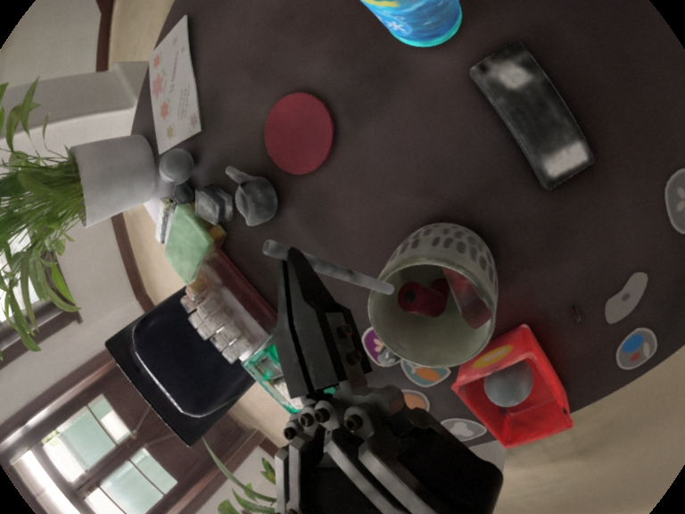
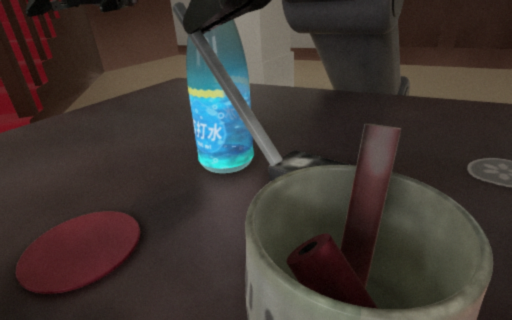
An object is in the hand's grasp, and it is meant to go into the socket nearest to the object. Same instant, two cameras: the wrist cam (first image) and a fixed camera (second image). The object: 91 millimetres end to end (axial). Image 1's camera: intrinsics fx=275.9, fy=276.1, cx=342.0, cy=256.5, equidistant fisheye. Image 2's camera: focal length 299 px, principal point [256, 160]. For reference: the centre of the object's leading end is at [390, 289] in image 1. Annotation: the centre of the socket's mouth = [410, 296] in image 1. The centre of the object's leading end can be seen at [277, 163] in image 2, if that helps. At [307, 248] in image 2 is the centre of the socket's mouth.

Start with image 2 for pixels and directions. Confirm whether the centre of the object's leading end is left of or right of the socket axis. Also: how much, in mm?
right, 9 mm

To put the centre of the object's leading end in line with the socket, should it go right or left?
left

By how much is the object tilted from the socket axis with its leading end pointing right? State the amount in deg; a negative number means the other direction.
0

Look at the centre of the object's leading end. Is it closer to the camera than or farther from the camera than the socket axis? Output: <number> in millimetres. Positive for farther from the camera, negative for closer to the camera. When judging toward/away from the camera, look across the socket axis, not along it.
1

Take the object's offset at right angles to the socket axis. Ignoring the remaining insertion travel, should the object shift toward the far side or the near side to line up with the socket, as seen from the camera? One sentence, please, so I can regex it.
It should shift toward the near side.
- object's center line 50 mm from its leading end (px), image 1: [335, 270]
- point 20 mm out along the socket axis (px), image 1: [396, 291]
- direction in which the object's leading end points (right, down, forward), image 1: [0.68, 0.28, 0.67]
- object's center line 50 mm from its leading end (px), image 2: [221, 75]
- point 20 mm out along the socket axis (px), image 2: [284, 211]
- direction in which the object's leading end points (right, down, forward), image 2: [0.53, 0.84, -0.06]
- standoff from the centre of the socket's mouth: 40 mm
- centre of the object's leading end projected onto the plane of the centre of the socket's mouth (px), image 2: [324, 236]
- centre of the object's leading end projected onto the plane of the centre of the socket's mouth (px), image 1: [420, 299]

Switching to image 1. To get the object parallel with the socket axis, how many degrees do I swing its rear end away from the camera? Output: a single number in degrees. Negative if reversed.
1
